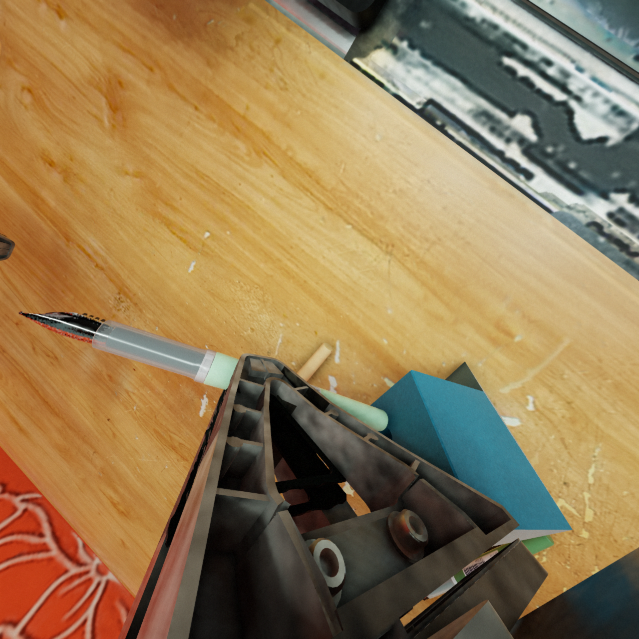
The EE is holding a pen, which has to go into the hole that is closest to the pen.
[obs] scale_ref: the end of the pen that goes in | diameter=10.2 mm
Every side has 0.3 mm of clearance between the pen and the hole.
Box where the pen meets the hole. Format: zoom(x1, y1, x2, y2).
zoom(320, 370, 420, 470)
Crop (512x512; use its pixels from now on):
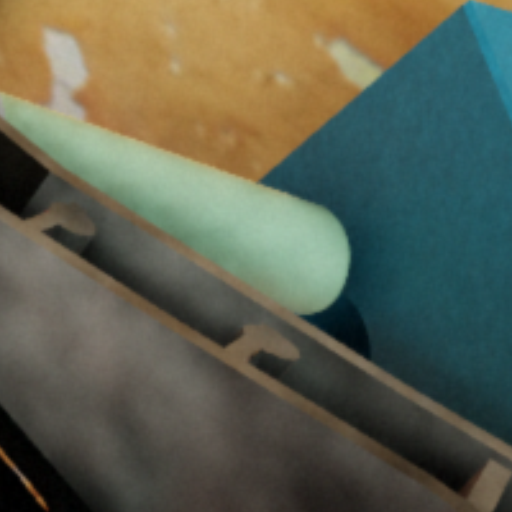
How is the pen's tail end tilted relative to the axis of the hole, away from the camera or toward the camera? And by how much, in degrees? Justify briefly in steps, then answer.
If it were straight, the pen would be seen about 51° from end-on
It's seen about 50° from end-on
Its tail end leans 51 - 50 = 1° toward the camera, so its leading end points away from the camera
So: 1° toward
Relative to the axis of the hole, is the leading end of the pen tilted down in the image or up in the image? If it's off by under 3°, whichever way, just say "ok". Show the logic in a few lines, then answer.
Leading end at (318, 262)
20 mm back along its center line: (135, 205)
If it were straight, that would be at (129, 224)
The difference has a component of 20.3 px up in the image
At about 12.56 px/mm, that's 20.3 / 12.56 = 1.6 mm
Its tail end leans asin(1.6 / 20) = 5° that way, so its leading end points down in the image
So: down
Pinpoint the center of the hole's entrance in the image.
(328, 356)
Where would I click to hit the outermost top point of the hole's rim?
(332, 290)
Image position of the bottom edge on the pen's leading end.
(311, 317)
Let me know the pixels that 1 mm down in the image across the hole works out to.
12.4
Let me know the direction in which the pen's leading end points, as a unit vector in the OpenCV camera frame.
[0.86, 0.38, 0.35]
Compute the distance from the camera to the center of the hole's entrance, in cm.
12.9 cm
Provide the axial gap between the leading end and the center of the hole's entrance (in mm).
2.1
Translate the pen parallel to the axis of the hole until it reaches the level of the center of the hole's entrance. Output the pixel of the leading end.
(337, 265)
